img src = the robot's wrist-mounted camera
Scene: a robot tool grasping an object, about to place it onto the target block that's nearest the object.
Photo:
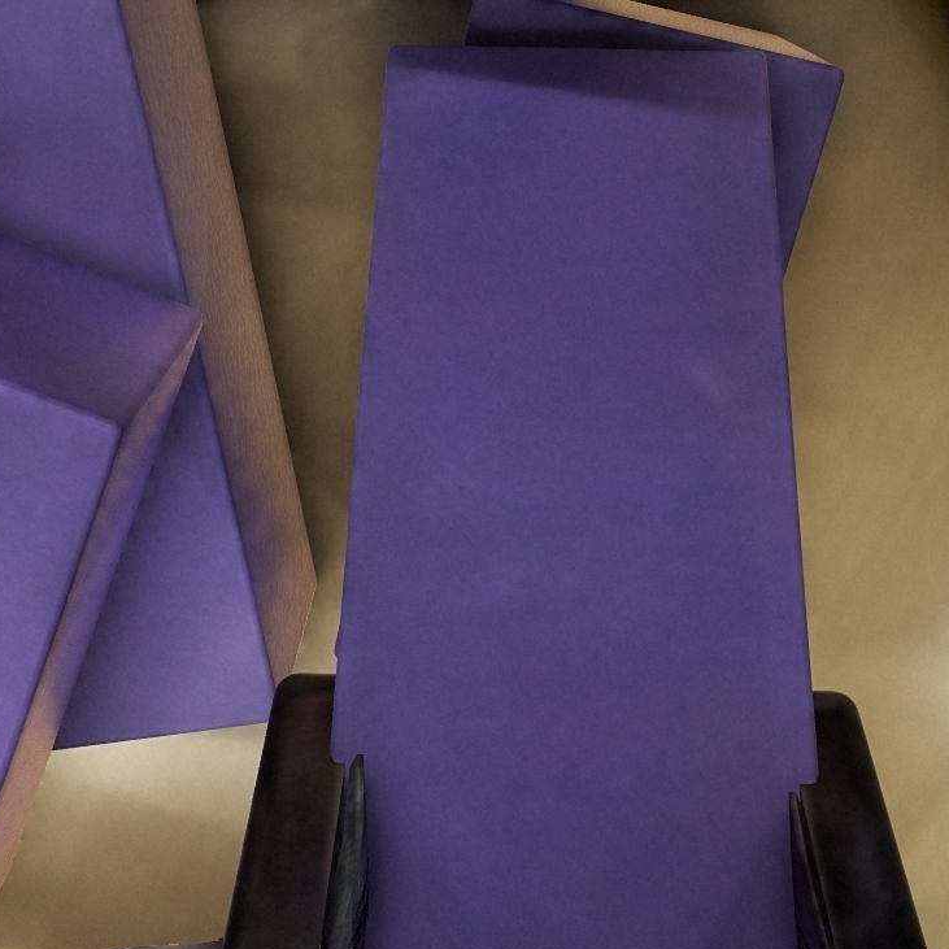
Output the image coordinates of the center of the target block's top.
(570, 388)

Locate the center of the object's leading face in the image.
(559, 428)

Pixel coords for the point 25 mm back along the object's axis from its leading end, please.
(568, 497)

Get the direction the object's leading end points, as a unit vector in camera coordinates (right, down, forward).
[0.03, -0.29, 0.96]

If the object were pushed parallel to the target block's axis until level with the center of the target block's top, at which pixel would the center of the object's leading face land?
(558, 410)

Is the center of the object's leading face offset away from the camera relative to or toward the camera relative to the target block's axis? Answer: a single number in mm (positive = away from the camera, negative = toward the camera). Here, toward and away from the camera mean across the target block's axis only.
+2

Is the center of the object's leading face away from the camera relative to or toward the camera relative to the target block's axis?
Away

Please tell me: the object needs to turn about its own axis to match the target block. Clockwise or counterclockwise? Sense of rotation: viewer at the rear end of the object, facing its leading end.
Clockwise

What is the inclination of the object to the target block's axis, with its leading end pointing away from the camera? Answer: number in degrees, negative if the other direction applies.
+4.8

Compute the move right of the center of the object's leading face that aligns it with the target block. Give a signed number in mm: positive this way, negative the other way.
+2

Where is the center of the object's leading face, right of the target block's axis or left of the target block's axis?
Left

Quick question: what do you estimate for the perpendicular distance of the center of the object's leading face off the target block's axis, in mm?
3
